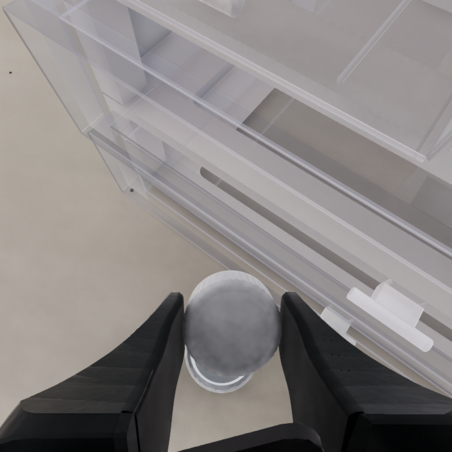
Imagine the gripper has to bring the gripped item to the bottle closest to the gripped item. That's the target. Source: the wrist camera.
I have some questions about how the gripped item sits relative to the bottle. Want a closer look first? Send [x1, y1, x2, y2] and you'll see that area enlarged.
[120, 250, 320, 450]
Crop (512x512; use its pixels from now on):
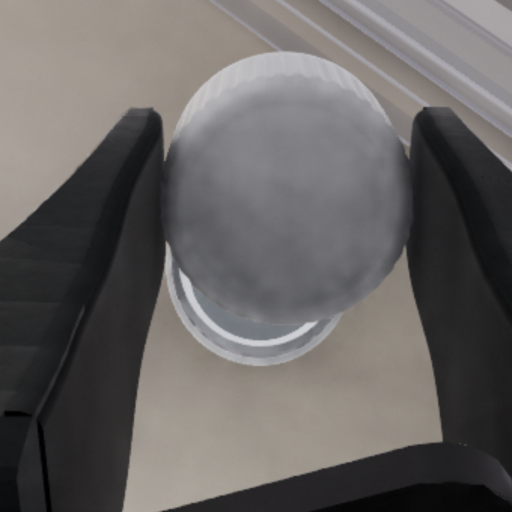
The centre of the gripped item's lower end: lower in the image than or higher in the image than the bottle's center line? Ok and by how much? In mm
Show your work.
Bottom at (283, 161), bottle at (261, 253)
Gap along the axis ≈ 15.9 mm
Pushed straight on, it lands at (280, 174)
Its miss has a component of 79.2 px toward the top of the picture
Scale that way ≈ 6.05 px/mm
Offset = 79.2 / 6.05 = 13.1 mm
Final answer: 13.1 mm higher
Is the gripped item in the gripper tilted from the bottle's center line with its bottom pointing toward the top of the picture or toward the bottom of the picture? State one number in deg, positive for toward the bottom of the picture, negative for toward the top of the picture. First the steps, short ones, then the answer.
Bottom at (283, 161)
10 mm back along its center line: (285, 183)
If it were straight, that would be at (285, 150)
The difference has a component of 31.4 px toward the bottom of the picture
At about 6.96 px/mm, that's 31.4 / 6.96 = 4.5 mm
Its back end leans asin(4.5 / 10) = 27° that way, so its bottom points toward the top of the picture
Final answer: -27
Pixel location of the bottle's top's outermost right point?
(352, 254)
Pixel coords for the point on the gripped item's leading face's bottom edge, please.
(281, 270)
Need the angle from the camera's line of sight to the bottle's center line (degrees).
3
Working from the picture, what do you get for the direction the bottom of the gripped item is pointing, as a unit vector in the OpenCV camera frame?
[-0.02, -0.06, 1.00]
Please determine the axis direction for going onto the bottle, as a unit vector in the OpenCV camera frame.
[-0.02, 0.40, 0.92]
